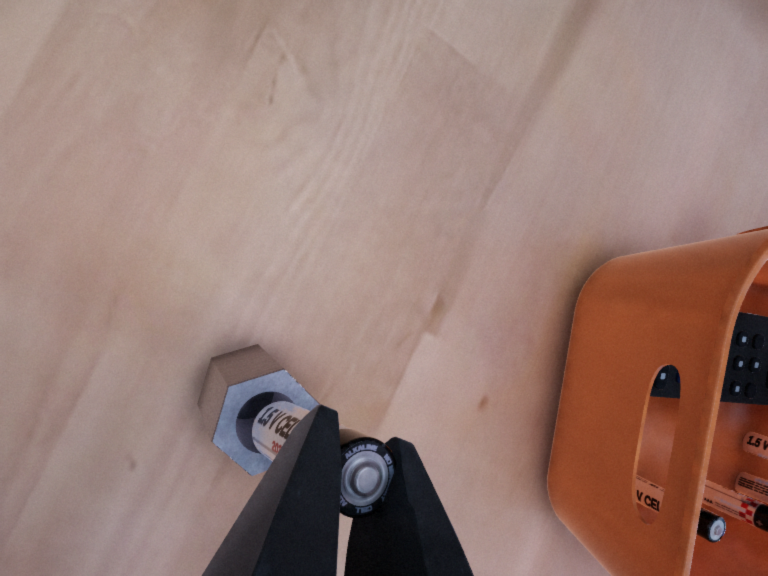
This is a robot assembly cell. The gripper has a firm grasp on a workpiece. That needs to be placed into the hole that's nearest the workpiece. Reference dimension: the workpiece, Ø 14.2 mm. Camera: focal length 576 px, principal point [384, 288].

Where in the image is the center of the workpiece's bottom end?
[278, 429]

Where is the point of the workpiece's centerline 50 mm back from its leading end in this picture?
[367, 479]

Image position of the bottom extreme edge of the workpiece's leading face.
[280, 457]

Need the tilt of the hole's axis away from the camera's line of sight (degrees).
22 degrees

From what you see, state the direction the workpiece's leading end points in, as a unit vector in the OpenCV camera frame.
[-0.47, 0.04, 0.88]

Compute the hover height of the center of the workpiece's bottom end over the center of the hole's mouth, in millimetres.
8.6 mm

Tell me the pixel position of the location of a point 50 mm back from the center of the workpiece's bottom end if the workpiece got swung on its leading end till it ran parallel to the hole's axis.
[346, 521]

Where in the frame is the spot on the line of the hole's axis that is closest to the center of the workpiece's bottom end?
[275, 433]

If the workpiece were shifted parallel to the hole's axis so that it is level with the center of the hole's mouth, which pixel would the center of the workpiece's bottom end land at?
[271, 418]

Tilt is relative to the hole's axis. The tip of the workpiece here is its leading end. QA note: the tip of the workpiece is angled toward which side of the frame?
Left

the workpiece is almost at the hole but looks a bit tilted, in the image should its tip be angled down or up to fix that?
its tip should be angled up.

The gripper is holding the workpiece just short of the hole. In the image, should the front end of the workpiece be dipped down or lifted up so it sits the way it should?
up

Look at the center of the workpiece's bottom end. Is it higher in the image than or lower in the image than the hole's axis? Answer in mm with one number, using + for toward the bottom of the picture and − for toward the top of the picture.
-1.0

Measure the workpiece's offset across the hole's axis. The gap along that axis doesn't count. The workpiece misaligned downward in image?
No
